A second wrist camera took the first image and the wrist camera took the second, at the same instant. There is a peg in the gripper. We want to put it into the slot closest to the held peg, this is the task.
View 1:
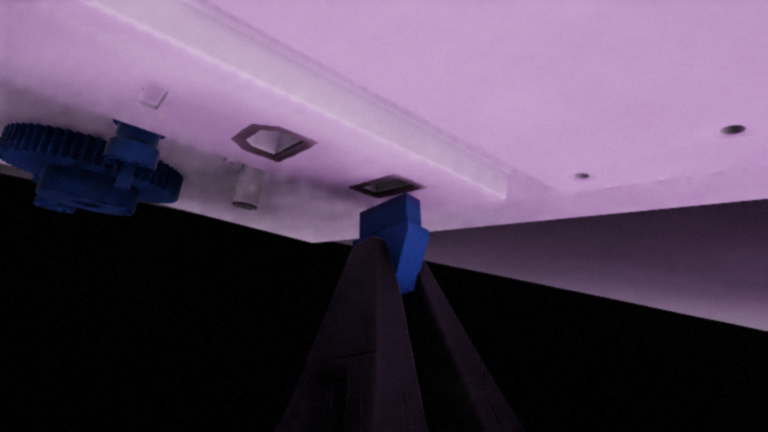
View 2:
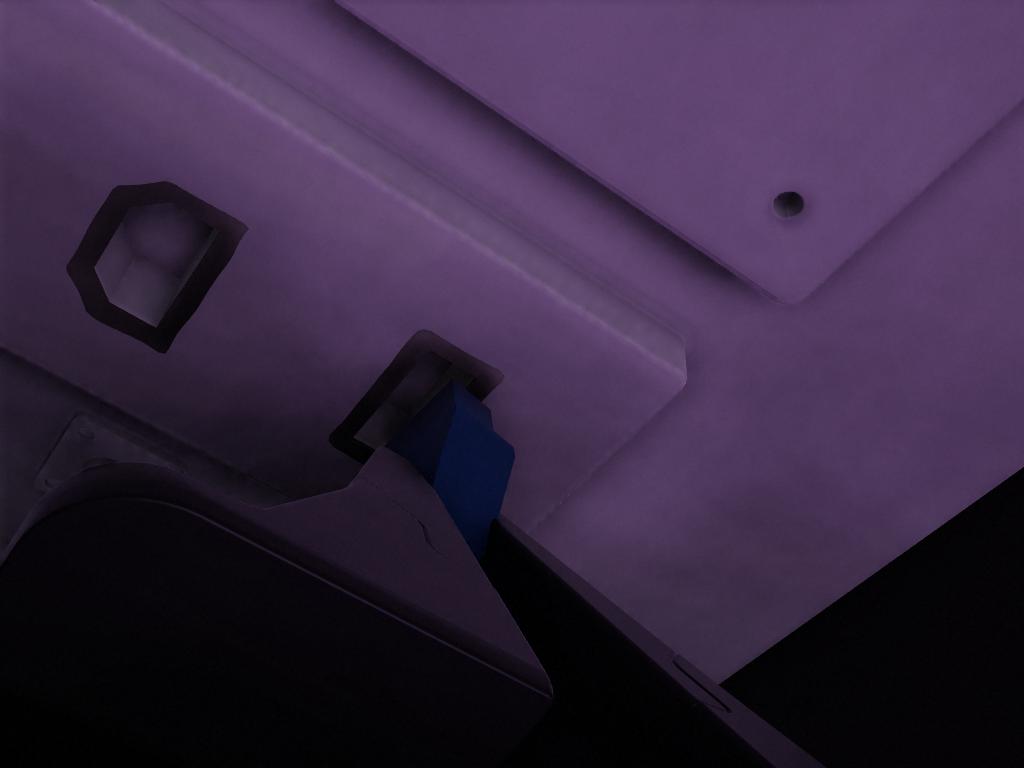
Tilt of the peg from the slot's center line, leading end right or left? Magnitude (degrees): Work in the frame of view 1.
left, 9°

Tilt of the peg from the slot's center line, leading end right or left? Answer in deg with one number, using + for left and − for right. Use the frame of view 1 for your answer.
+9

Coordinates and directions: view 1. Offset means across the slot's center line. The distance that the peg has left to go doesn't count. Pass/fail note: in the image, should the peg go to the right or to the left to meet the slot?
To the left

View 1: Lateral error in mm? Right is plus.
1.8 mm

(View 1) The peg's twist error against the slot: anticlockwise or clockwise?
The twist error is clockwise.

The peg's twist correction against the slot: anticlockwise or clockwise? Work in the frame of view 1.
The twist correction is anticlockwise.

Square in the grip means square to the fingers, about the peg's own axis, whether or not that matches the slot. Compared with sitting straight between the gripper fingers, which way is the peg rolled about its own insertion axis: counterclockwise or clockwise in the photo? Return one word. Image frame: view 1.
clockwise

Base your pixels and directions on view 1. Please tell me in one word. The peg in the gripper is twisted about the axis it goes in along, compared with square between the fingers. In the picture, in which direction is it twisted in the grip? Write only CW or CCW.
CW

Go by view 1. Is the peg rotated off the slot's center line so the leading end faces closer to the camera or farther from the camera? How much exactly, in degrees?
farther, 13°

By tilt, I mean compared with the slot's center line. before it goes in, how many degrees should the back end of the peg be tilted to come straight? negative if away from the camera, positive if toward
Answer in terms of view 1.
-13°

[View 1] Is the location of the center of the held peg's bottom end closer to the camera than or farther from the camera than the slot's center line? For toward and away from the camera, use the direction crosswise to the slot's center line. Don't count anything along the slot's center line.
farther

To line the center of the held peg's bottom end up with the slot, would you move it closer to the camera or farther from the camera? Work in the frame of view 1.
closer
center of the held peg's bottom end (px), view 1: (388, 206)
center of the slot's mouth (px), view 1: (385, 187)
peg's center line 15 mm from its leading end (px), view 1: (390, 253)
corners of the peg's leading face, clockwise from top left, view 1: (359, 212), (405, 192), (420, 200), (374, 219)
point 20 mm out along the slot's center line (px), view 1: (375, 252)
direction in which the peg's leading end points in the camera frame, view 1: [-0.02, -0.90, 0.44]
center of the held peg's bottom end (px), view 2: (421, 443)
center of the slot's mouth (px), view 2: (412, 410)
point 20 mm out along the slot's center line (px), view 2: (390, 520)
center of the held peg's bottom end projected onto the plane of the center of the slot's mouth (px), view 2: (426, 415)
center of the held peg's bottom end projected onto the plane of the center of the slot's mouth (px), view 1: (391, 189)

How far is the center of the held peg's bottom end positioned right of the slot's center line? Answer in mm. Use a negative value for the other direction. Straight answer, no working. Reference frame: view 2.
+2.0

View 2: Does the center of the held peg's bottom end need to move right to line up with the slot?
no

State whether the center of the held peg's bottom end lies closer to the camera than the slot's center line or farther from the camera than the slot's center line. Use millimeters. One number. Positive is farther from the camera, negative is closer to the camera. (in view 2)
+0.4
